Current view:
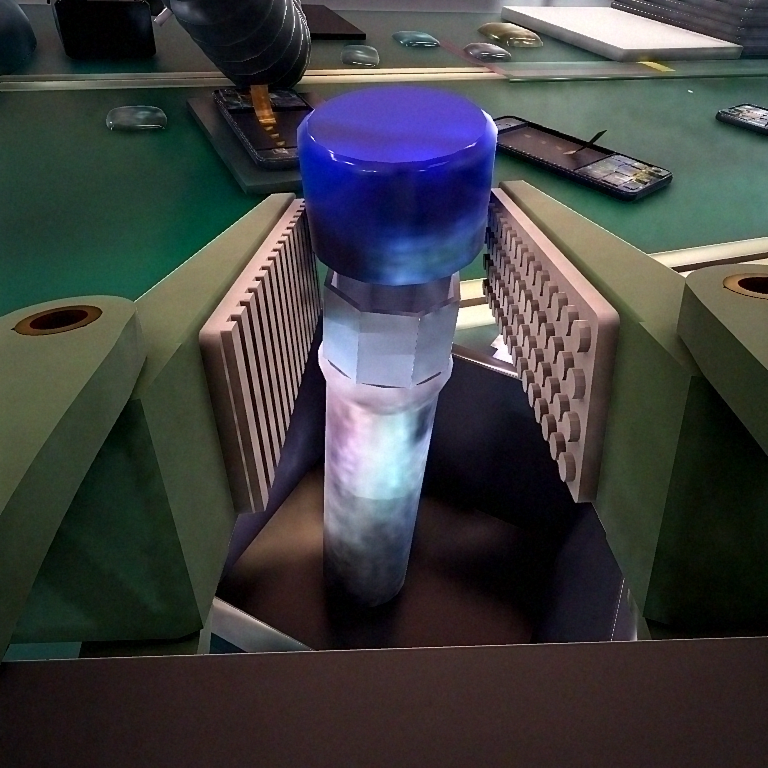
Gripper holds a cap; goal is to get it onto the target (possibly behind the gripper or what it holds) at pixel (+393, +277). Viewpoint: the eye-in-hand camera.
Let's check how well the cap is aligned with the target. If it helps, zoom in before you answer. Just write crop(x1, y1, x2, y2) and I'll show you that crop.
crop(230, 50, 580, 400)
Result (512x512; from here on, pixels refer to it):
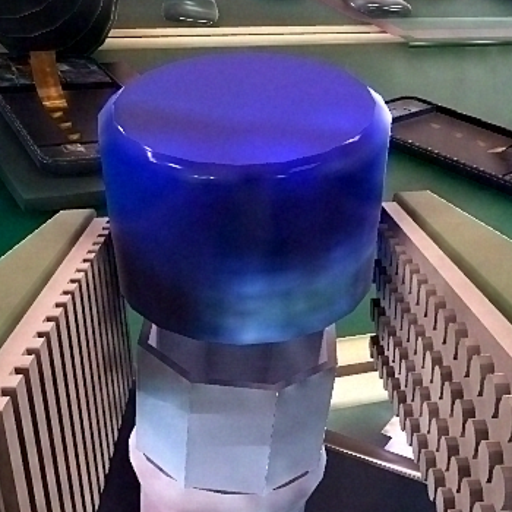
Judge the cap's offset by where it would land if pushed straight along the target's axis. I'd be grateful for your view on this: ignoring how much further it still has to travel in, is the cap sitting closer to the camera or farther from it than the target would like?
farther
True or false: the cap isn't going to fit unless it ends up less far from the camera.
True
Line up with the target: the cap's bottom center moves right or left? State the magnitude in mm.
Right, 0.3 mm
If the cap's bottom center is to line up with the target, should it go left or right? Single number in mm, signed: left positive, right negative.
-0.3
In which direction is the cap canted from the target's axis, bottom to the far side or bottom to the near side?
Far side
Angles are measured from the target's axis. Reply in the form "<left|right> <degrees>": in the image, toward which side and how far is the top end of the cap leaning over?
left 5
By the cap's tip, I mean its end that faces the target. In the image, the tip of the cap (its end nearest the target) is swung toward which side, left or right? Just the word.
right
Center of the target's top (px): (239, 332)
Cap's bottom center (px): (244, 265)
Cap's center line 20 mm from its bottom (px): (243, 116)
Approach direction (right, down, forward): [-0.08, 0.76, 0.65]
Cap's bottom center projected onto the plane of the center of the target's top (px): (238, 324)
